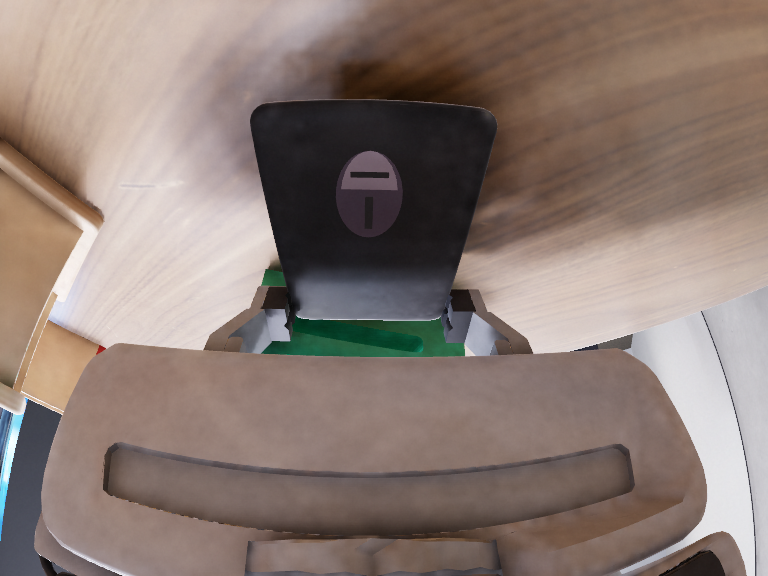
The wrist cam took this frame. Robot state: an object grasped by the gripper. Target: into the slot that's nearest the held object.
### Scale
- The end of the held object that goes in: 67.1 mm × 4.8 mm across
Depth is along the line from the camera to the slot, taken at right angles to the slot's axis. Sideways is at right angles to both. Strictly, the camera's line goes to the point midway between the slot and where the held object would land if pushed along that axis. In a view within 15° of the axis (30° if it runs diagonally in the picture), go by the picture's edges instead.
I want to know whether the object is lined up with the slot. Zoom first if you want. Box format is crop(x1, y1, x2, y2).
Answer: crop(220, 40, 660, 480)
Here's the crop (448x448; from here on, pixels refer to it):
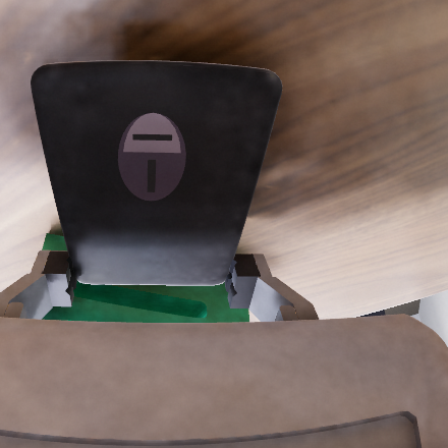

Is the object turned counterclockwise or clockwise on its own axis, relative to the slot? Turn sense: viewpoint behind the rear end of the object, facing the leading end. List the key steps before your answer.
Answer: Across its leading end, its midline runs from (81, 281) to (220, 282)
Matched to the slot, that would run from (82, 278) to (221, 285)
So it's rolled about 3° counterclockwise
Answer: counterclockwise

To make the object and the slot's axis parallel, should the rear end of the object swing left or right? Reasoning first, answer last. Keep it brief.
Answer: Leading end at (151, 282)
50 mm back along its center line: (153, 201)
If it were straight, that would be at (191, 214)
The difference has a component of 39.3 px left
At about 2.99 px/mm, that's 39.3 / 2.99 = 13.1 mm
Its rear end leans asin(13.1 / 50) = 15° that way, so its leading end points right
Answer: right

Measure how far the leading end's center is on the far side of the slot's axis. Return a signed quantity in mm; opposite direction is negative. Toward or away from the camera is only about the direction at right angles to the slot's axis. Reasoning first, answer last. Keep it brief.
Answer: Leading end at (151, 282), slot at (139, 299)
Gap along the axis ≈ 21.6 mm
Pushed straight in, it lands at (139, 302)
Its miss has a component of 2.5 px toward the camera
Scale that way ≈ 1.77 px/mm
Offset = 2.5 / 1.77 = 1.4 mm
Answer: -1.4
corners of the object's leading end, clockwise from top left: (82, 278), (220, 279), (221, 286), (81, 285)
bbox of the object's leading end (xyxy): [81, 278, 221, 286]
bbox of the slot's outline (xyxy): [67, 278, 206, 318]
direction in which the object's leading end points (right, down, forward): [-0.05, 0.61, 0.79]
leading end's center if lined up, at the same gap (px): (151, 279)
